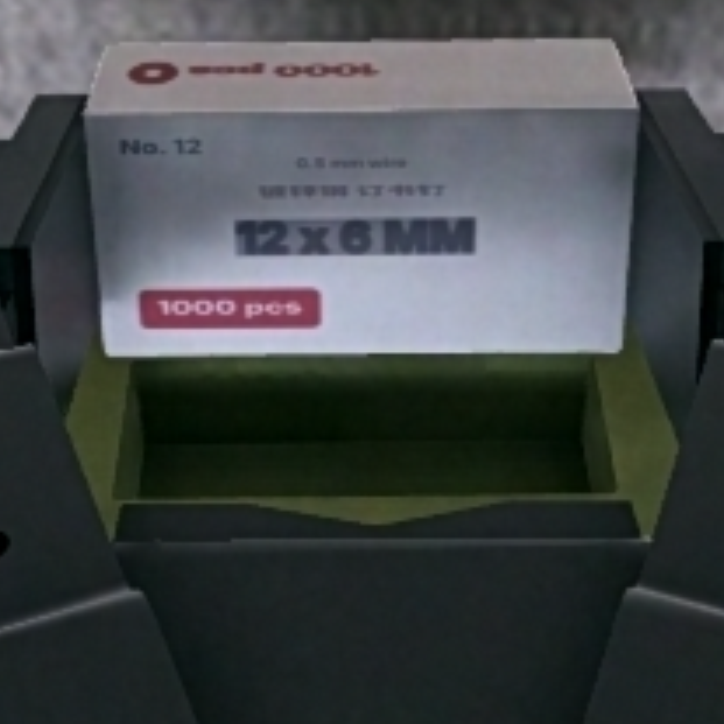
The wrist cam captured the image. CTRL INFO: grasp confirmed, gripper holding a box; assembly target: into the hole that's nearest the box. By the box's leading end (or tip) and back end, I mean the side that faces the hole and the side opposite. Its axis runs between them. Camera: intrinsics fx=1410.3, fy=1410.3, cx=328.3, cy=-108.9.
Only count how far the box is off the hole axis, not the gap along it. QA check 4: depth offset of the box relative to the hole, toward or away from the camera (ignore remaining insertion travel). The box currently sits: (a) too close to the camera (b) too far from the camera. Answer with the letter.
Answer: a

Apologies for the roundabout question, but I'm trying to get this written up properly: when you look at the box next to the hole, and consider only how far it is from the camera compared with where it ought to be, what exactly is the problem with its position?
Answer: It's too close to the camera

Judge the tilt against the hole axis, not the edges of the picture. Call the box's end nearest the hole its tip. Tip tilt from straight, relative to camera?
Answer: 11.9° toward the camera.

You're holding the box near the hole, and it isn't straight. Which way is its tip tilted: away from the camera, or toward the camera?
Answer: toward

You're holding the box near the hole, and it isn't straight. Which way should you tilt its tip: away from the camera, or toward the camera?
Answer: away
